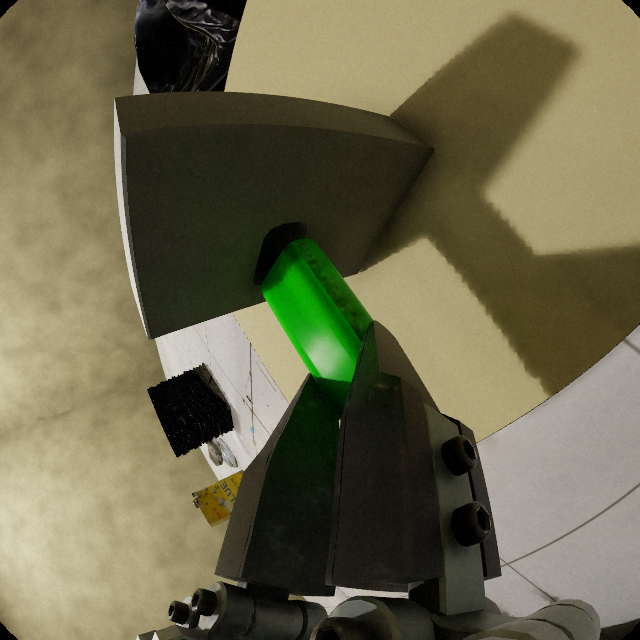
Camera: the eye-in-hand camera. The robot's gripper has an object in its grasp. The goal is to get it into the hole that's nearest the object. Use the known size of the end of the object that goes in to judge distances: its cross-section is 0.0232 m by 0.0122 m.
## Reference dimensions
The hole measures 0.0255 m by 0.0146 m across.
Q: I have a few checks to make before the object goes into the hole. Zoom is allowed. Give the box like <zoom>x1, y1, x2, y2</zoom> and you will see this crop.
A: <zoom>190, 200, 410, 420</zoom>
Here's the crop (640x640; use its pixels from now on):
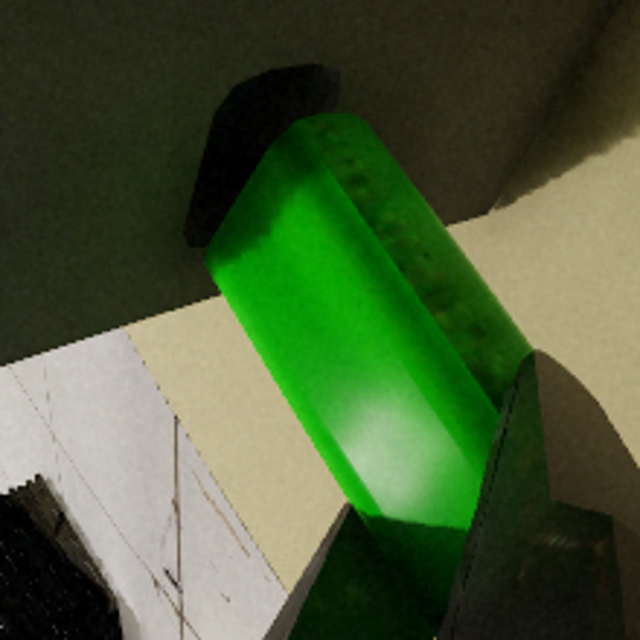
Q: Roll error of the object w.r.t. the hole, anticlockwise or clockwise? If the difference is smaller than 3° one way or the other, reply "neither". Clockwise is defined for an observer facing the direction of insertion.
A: Clockwise
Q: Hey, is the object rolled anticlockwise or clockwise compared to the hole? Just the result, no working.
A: Clockwise
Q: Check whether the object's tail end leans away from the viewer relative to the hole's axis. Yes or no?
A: Yes
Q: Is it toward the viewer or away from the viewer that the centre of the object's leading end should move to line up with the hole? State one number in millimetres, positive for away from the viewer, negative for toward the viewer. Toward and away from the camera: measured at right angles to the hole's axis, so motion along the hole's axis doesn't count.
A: -2.2
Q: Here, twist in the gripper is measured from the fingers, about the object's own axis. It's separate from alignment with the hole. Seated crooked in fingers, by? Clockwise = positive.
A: -11°
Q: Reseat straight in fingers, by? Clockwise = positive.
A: +11°
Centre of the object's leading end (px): (281, 193)
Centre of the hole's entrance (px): (259, 162)
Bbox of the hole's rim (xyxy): [182, 65, 341, 247]
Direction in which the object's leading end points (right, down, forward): [-0.54, -0.80, 0.28]
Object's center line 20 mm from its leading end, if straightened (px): (387, 344)
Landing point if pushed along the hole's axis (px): (266, 171)
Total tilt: 3°
